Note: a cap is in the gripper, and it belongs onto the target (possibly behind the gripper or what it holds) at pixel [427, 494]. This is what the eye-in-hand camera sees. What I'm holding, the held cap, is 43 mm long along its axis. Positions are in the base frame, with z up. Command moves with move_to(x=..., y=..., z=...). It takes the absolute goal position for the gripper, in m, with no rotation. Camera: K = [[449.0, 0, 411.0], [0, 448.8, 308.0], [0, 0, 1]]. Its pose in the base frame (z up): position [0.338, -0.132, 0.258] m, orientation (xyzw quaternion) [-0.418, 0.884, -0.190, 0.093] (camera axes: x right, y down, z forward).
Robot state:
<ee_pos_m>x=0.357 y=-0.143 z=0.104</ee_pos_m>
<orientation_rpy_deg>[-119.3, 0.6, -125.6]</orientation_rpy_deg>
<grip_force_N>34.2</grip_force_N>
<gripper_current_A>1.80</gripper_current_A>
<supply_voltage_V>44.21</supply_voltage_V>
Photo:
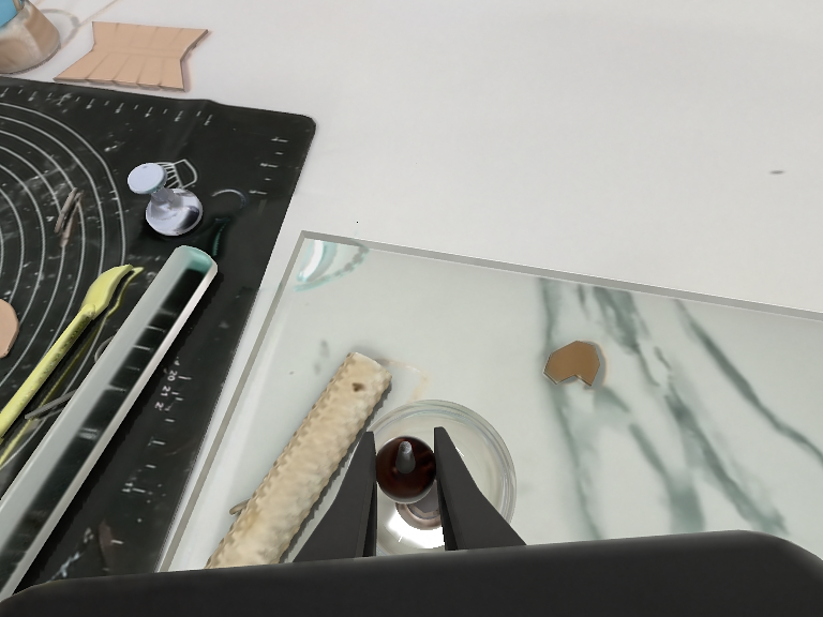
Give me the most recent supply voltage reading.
44.21 V
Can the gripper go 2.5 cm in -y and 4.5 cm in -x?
move_to(x=0.312, y=-0.168, z=0.104)
